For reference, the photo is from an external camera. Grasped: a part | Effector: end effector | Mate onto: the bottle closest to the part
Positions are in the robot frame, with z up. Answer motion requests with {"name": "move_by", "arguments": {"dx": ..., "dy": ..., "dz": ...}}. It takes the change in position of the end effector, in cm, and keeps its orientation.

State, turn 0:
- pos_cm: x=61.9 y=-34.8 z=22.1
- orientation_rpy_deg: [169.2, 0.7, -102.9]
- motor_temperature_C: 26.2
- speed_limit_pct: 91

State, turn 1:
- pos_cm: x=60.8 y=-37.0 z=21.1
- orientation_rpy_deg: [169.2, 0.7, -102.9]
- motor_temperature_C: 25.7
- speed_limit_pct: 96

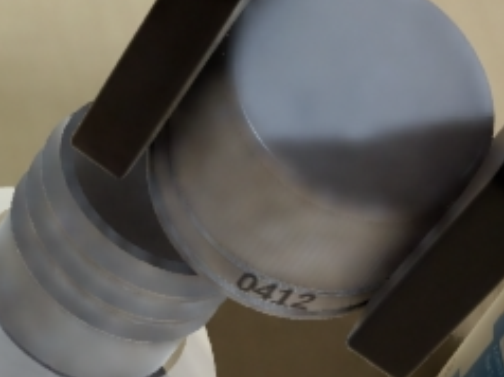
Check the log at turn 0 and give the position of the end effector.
x=61.9 y=-34.8 z=22.1
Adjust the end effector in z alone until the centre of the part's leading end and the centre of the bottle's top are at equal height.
{"name": "move_by", "arguments": {"dx": 0.0, "dy": 0.0, "dz": -0.5}}
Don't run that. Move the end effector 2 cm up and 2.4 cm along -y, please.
{"name": "move_by", "arguments": {"dx": 0.0, "dy": -2.4, "dz": 2.0}}
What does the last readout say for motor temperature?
25.7 C
